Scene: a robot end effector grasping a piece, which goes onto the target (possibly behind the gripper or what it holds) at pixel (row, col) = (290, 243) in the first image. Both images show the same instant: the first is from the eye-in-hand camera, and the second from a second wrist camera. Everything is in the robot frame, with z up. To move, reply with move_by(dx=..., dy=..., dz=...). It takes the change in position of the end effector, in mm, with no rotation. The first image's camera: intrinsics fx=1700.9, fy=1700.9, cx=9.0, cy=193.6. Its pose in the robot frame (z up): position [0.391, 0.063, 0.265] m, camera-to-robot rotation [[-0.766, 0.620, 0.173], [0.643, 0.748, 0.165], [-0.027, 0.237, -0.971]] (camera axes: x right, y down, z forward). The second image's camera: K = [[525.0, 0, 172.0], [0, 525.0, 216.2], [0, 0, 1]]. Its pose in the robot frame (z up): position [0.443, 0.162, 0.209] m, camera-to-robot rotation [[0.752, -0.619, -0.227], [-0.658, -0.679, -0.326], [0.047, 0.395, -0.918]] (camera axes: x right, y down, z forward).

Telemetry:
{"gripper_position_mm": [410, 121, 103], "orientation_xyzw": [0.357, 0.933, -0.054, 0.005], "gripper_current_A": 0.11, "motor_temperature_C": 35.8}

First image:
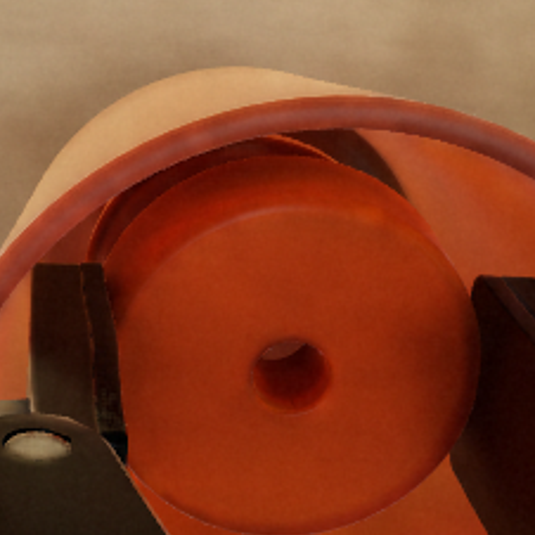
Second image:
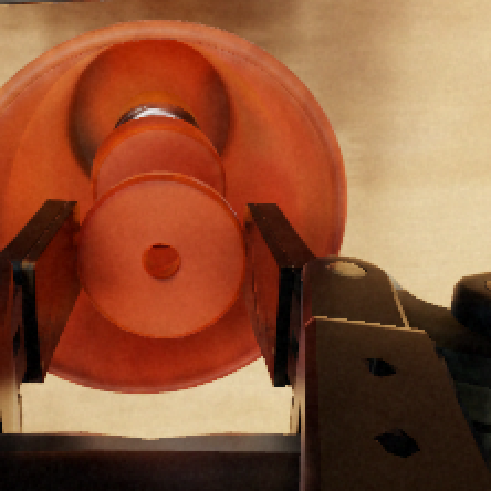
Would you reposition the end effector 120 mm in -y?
move_by(dx=0, dy=-120, dz=0)

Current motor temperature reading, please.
35.8 C

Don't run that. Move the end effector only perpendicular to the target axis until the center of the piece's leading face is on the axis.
move_by(dx=3, dy=3, dz=0)
